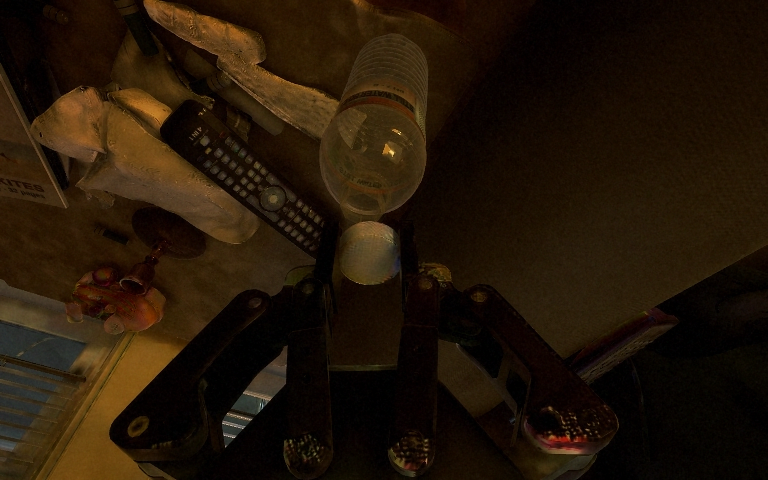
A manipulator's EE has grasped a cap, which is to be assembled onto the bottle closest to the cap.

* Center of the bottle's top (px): [361, 209]
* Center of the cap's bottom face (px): [370, 247]
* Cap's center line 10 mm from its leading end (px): [369, 261]
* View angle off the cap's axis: 37°
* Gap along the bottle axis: 34.3 mm
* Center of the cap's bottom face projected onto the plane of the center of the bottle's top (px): [378, 200]

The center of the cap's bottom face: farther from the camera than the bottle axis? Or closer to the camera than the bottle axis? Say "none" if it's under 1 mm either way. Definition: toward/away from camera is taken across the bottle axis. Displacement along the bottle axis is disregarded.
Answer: Closer

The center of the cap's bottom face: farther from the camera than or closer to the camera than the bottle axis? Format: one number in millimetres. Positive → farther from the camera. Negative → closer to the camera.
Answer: -8.1

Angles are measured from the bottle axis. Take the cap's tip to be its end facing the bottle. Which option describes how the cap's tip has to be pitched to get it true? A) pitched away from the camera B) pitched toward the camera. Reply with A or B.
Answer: B

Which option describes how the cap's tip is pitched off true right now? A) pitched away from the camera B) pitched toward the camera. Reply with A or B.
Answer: A

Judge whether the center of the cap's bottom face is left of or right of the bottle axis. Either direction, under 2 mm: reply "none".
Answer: Right

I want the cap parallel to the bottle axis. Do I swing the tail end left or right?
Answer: Left

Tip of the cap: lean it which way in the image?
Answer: Right
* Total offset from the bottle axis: 11.2 mm
